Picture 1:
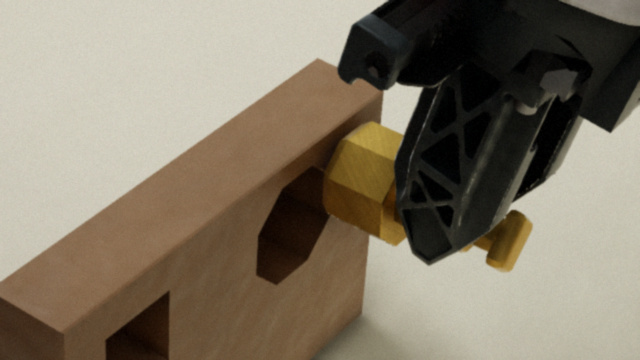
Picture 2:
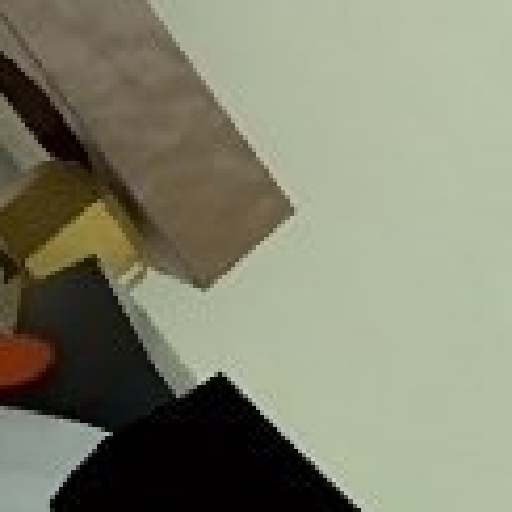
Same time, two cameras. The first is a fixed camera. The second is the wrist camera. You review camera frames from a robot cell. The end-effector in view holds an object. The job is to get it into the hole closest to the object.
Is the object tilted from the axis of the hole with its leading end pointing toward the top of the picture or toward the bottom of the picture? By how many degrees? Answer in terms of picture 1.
1 degree down
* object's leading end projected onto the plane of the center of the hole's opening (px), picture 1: [340, 164]
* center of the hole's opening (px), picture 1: [295, 225]
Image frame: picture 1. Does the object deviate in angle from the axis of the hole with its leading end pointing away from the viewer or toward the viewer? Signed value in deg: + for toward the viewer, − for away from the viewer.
-1
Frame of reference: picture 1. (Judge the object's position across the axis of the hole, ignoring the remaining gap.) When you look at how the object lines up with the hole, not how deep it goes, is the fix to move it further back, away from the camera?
No
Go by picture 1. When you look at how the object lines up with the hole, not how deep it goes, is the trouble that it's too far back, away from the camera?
Yes
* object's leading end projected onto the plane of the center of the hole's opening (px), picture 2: [112, 200]
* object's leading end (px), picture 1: [347, 167]
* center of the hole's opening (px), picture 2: [39, 117]
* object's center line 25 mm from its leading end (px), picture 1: [428, 204]
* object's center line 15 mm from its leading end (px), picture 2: [41, 260]
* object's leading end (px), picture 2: [103, 208]
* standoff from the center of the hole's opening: 2.2 mm
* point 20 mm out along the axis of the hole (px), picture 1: [359, 258]
